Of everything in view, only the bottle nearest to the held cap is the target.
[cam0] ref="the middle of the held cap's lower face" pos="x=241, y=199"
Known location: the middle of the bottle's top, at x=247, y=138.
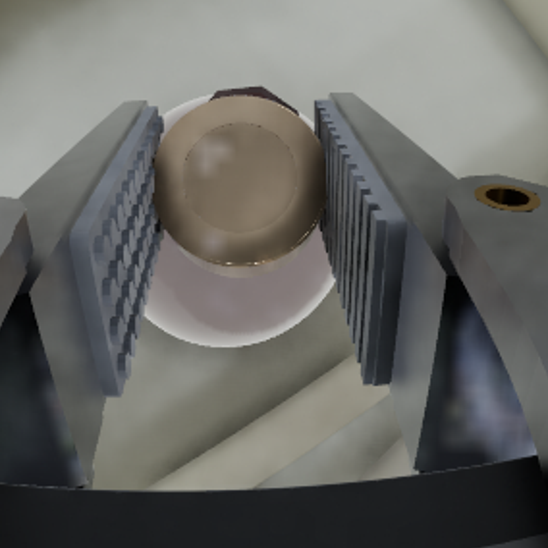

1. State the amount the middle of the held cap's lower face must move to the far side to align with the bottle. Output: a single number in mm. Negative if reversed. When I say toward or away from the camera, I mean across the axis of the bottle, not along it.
14
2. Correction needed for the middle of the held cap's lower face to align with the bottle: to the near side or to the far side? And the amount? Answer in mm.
14 mm to the far side
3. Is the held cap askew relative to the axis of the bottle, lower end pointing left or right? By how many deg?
5 degrees right
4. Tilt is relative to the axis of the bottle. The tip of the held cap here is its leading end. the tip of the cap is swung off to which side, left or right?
right
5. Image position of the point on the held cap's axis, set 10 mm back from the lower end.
x=240, y=184
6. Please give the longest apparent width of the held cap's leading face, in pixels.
158
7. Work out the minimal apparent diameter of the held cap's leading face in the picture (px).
152
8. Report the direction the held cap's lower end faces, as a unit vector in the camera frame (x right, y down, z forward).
[-0.04, 0.23, 0.97]
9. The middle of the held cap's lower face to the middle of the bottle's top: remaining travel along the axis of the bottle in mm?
4 mm
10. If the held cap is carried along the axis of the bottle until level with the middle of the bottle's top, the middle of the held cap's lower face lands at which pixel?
x=240, y=205
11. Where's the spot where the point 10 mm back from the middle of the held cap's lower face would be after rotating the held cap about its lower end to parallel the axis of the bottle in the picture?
x=245, y=184
